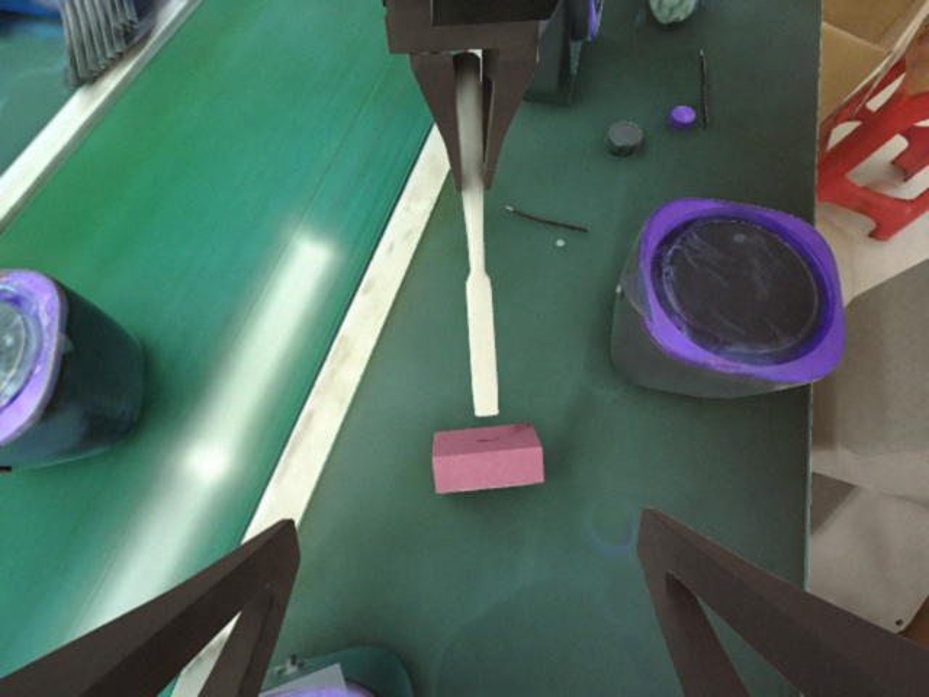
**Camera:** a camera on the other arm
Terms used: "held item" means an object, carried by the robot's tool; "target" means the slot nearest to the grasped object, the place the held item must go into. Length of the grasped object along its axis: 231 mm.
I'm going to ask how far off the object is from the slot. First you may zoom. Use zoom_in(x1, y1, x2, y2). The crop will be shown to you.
zoom_in(400, 320, 550, 470)
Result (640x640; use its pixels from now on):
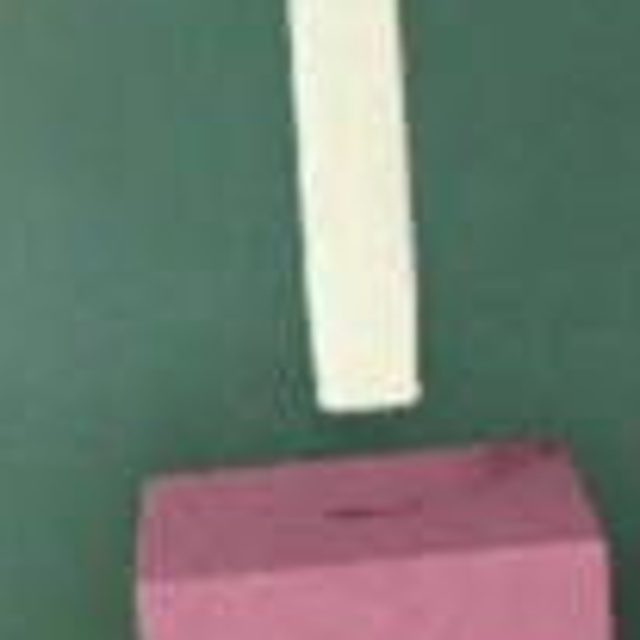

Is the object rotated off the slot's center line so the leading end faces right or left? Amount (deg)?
left, 1°

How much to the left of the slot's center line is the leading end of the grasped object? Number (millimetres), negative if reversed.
-0.8

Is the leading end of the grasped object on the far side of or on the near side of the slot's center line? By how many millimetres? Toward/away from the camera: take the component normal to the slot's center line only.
Hard to tell from this view: probably between 10.0 mm to the near side and 0.0 mm. A closer look or another angle would help.

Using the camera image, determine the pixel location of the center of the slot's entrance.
(373, 512)

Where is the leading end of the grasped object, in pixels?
(369, 407)

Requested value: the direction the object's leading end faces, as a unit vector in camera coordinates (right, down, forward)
[0.08, 0.98, 0.20]

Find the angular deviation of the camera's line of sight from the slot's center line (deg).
63°

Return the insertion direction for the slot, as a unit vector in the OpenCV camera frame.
[0.09, 0.97, 0.24]

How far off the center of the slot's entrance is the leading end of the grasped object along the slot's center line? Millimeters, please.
21.0 mm

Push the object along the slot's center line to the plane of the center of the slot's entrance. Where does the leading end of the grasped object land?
(378, 520)
